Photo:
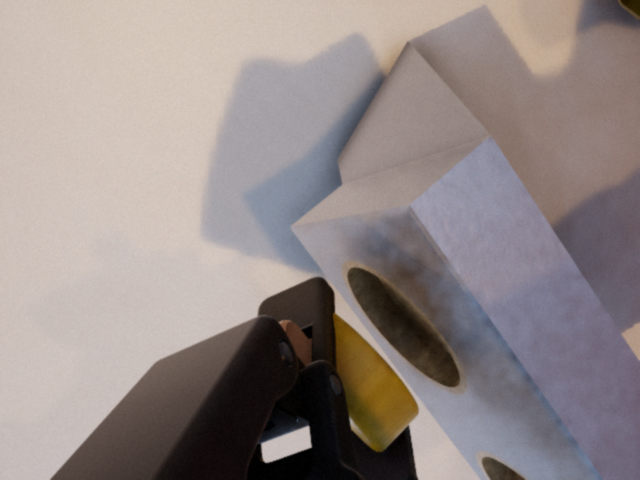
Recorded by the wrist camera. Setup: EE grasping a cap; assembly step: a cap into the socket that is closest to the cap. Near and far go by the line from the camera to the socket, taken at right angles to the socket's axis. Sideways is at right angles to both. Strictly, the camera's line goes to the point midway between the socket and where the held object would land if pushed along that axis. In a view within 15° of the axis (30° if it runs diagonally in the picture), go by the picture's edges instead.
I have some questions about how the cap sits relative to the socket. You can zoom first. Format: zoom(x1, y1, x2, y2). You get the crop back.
zoom(220, 180, 490, 450)
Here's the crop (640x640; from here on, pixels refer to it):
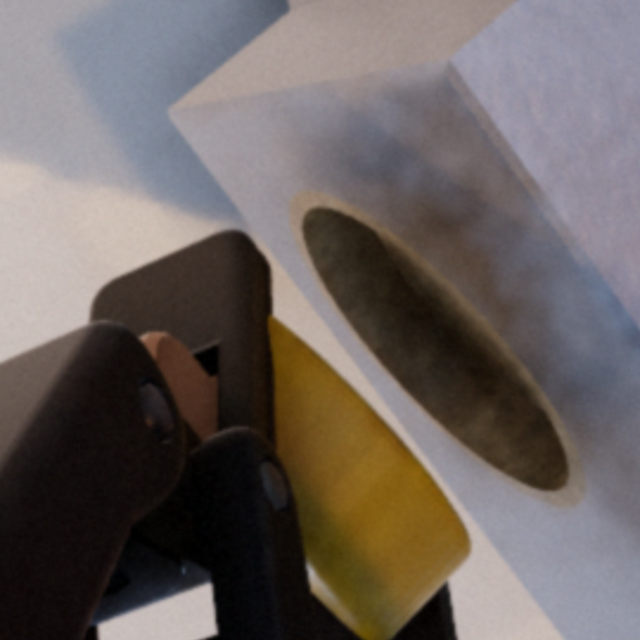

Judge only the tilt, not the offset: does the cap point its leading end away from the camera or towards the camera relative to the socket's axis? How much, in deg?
3 degrees towards

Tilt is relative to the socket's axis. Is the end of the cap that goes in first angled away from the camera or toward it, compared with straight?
toward

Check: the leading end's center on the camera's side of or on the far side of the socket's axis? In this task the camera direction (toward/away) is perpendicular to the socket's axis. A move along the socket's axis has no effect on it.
Far side

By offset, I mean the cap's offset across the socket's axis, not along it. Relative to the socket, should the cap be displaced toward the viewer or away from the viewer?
Toward the viewer

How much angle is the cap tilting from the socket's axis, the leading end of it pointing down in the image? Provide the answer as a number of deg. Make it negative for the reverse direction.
-1

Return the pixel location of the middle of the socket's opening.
[427, 349]

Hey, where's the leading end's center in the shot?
[348, 417]

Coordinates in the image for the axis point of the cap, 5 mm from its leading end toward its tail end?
[318, 446]

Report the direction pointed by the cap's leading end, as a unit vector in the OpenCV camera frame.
[0.73, -0.64, 0.23]

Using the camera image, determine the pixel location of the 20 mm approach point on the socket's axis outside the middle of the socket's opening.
[302, 465]

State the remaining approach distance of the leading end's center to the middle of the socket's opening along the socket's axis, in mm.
10.9 mm

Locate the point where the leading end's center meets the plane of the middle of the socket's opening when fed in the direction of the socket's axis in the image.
[413, 357]
